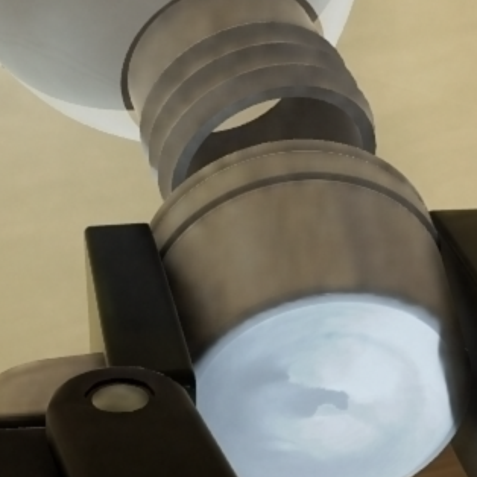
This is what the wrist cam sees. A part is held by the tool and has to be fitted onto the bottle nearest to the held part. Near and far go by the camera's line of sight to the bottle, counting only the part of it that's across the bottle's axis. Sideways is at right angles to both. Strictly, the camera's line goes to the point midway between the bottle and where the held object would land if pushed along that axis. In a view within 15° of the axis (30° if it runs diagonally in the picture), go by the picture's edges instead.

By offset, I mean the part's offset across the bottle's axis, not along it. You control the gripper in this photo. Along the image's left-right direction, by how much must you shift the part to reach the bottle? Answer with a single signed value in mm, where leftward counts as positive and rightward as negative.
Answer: -3.3 mm
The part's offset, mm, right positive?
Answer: -3.3 mm
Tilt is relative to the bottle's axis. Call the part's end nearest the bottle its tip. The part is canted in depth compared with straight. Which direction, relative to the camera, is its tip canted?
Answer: Away from the camera
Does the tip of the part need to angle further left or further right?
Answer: Further left
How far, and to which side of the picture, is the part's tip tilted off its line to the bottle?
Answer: 6° to the right
